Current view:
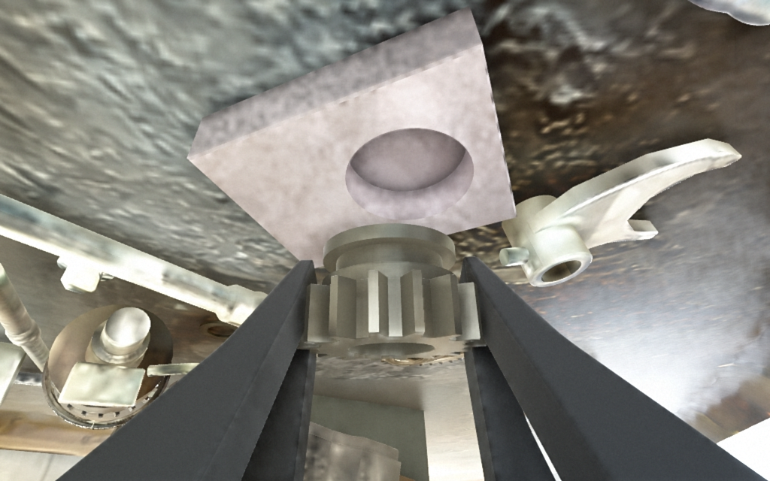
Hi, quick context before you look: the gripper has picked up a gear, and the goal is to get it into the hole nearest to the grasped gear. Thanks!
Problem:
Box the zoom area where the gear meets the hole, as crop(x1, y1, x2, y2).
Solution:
crop(230, 40, 570, 380)
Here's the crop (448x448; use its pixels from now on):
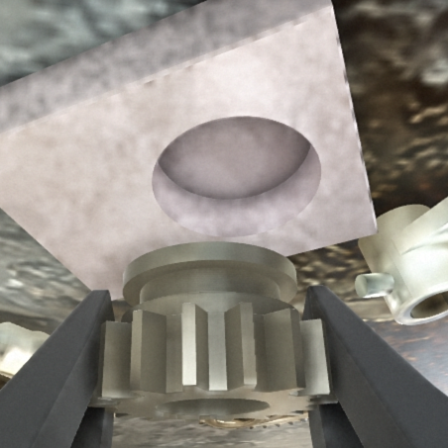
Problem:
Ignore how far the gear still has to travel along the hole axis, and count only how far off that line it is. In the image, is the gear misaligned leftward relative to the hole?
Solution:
Yes
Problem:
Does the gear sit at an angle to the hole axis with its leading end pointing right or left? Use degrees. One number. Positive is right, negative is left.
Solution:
1.5
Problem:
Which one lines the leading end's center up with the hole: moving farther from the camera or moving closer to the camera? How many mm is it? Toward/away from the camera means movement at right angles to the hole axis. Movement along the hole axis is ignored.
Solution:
closer, 6.3 mm
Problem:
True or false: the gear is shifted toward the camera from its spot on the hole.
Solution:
False
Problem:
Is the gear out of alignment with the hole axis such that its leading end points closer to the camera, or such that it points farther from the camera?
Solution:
closer
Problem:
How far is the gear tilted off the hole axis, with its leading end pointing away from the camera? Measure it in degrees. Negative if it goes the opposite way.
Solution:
-11.8
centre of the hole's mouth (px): (236, 184)
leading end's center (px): (209, 279)
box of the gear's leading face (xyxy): [123, 241, 295, 306]
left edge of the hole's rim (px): (152, 190)
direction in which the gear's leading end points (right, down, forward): [-0.02, -0.91, 0.40]
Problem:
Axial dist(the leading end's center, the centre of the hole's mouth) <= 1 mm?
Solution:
no
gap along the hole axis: 16.3 mm
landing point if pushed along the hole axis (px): (206, 209)
